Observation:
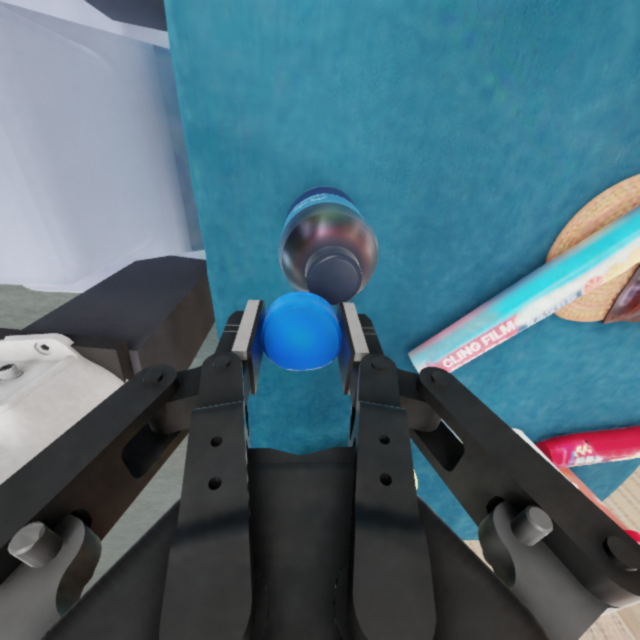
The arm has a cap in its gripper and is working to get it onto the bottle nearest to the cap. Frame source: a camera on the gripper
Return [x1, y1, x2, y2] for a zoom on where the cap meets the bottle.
[220, 210, 420, 410]
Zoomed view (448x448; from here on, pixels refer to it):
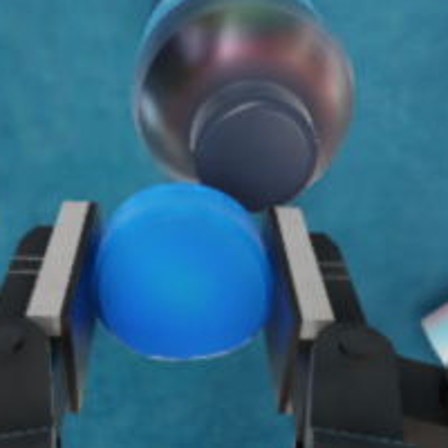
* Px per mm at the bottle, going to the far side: 4.3
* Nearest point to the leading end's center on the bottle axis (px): (264, 195)
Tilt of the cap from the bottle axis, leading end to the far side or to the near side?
Far side
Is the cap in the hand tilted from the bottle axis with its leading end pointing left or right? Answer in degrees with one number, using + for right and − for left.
-2
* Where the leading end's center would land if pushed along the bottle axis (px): (183, 222)
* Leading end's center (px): (182, 262)
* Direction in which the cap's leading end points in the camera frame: [-0.06, -0.38, 0.92]
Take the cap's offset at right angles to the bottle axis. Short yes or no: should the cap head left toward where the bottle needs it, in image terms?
No
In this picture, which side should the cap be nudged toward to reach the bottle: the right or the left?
It should be nudged toward the right.
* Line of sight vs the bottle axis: 23°
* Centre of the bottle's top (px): (256, 160)
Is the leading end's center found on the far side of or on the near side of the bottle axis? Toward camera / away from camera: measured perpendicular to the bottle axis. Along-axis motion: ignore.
Far side
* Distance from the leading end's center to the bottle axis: 22 mm
